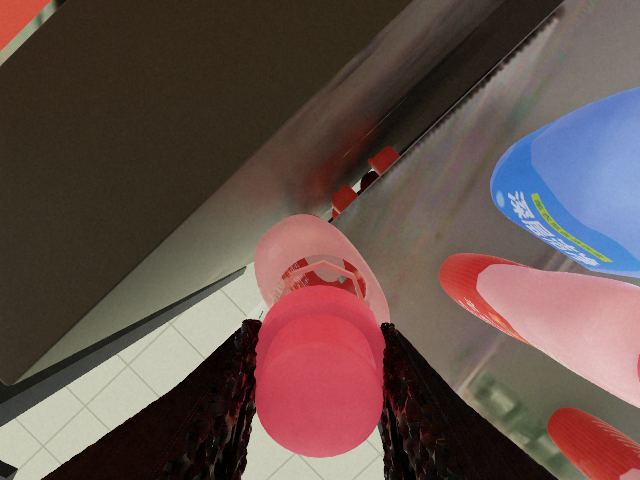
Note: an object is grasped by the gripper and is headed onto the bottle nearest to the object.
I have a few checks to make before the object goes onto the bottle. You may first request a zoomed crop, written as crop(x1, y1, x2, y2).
crop(240, 240, 470, 470)
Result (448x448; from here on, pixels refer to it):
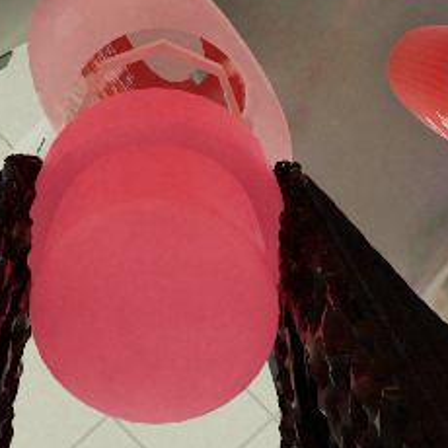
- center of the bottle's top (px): [159, 131]
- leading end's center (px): [156, 206]
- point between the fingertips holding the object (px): [157, 193]
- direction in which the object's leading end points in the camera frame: [0.01, -0.15, 0.99]

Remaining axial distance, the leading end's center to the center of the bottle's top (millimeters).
Can't tell exactly when looking along the axis: about 10 to 23 mm. A side view would help.
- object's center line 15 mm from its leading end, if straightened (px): [156, 246]
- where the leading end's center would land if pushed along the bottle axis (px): [156, 173]

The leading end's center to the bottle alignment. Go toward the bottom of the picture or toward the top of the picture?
up

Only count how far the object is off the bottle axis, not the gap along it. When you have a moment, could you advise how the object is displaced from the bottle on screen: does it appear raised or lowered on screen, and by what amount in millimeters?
Lowered, 7.5 mm

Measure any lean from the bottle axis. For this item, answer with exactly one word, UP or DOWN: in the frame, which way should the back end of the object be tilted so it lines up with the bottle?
UP

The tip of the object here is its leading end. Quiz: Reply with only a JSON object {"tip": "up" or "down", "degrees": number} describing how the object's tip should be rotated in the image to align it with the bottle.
{"tip": "down", "degrees": 7}
